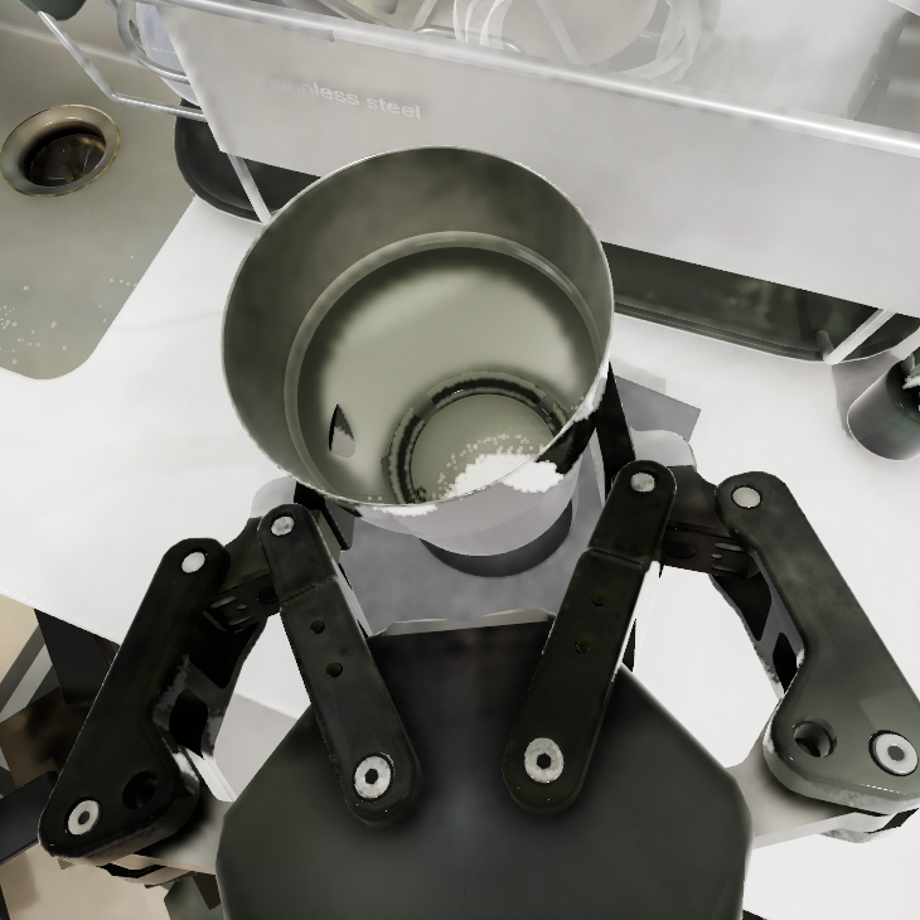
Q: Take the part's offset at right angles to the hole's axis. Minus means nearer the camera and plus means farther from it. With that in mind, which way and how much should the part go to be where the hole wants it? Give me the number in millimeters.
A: +1 mm
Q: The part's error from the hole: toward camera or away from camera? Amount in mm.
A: Toward camera, 1 mm.
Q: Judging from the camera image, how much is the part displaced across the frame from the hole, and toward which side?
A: 3 mm toward the left
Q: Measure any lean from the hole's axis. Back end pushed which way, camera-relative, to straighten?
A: Away from the camera.
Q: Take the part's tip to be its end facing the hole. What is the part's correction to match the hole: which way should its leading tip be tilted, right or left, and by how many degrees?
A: Left, 7 degrees
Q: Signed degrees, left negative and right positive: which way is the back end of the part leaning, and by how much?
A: -7°
